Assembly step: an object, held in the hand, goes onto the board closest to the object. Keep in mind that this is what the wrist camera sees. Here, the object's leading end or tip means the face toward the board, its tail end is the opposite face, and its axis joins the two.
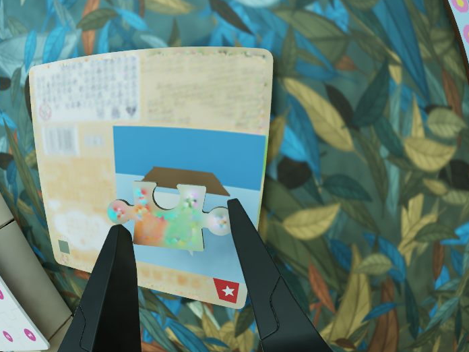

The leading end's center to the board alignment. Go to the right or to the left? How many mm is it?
Left, 39.2 mm
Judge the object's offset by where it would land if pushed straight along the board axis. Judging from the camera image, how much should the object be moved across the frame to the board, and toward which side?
39.2 mm toward the left
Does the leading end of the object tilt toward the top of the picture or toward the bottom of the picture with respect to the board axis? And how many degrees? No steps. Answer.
Down, 10 degrees
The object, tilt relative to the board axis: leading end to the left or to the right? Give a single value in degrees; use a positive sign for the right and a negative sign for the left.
-9
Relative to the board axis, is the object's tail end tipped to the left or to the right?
Right
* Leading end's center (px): (169, 215)
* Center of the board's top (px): (130, 181)
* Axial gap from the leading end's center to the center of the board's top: 39.4 mm
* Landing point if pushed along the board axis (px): (197, 186)
